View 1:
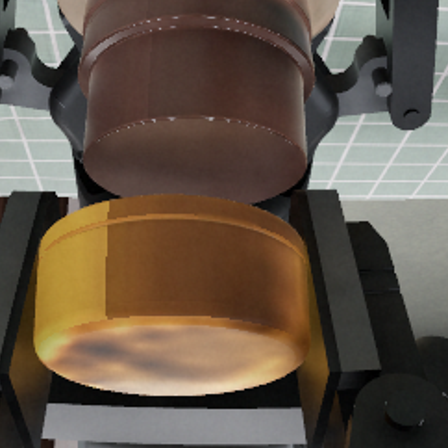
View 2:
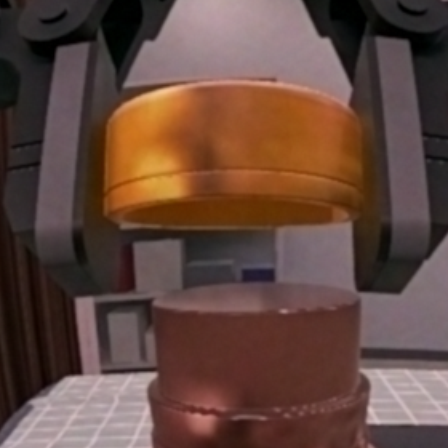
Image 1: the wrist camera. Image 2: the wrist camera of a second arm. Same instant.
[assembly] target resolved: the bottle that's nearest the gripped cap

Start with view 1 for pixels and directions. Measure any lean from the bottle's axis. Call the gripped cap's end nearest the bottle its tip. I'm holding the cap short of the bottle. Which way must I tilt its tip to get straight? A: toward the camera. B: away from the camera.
A
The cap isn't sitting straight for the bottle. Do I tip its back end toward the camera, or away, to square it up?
Away
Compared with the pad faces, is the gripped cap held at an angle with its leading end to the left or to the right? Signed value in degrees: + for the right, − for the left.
0
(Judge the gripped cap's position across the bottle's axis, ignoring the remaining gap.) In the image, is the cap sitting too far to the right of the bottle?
No
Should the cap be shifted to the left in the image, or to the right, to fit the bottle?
It should be shifted to the right.
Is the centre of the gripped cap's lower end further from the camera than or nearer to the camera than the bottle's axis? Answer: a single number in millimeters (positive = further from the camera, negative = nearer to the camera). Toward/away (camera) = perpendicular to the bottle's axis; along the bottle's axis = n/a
3
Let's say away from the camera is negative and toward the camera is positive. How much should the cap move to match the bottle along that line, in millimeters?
+3 mm
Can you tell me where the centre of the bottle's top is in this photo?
[194, 171]
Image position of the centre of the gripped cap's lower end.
[172, 259]
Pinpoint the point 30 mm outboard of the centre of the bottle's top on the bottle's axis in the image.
[193, 368]
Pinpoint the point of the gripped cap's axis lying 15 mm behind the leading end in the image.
[172, 355]
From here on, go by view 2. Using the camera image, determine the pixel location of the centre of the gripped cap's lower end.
[233, 215]
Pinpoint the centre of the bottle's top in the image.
[256, 293]
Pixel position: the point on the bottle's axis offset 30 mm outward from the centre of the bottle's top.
[253, 115]
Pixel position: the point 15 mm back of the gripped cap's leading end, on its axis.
[233, 126]
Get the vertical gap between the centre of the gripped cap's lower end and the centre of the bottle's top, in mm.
13 mm
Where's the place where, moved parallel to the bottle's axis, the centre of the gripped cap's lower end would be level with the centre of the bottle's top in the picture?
[235, 296]
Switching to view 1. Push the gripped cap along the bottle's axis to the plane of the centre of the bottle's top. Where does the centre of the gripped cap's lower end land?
[173, 178]
